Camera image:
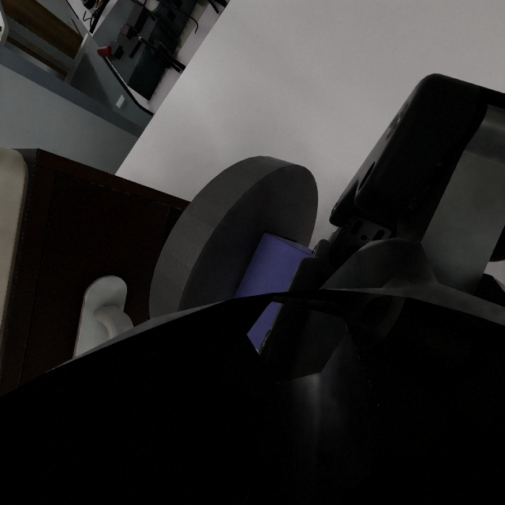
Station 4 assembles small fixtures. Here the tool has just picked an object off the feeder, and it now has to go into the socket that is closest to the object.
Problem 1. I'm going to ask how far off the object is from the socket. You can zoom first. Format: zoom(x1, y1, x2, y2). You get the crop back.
zoom(140, 200, 330, 390)
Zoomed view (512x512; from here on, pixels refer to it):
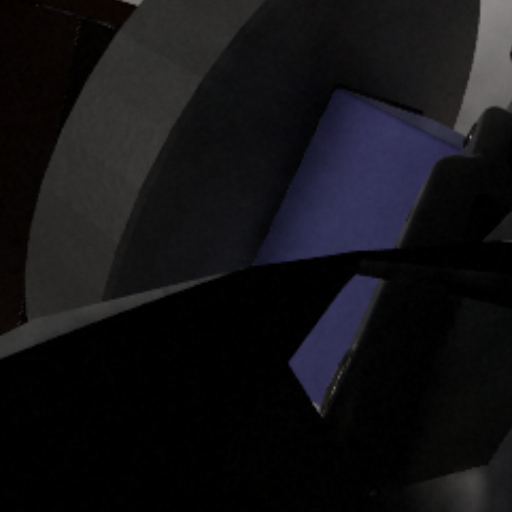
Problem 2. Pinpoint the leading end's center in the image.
x=338, y=208
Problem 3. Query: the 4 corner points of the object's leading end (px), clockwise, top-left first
x=334, y=85, x=427, y=117, x=341, y=290, x=221, y=327
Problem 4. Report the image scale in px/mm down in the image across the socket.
3.8
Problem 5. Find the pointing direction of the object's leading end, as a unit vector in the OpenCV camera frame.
[-0.76, -0.44, 0.48]
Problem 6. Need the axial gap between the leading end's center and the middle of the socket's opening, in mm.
2 mm
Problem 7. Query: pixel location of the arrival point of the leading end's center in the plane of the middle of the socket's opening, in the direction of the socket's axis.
x=331, y=204
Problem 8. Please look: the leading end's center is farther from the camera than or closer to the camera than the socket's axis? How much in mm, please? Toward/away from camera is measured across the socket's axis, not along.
closer, 4 mm
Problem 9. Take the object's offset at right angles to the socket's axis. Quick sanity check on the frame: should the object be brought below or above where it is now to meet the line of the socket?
Above
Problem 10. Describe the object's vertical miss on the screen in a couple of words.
Too far down
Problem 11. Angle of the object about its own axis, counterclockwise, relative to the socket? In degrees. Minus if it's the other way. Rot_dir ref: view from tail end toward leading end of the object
0
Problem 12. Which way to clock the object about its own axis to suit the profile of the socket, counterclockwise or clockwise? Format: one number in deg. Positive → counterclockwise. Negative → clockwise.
0
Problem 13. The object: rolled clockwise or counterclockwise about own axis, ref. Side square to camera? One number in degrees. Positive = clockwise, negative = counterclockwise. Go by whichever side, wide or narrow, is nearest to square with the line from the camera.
-15
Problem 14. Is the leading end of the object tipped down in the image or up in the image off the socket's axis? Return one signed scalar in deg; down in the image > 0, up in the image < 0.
-1
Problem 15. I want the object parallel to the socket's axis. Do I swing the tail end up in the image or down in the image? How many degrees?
up, 1°
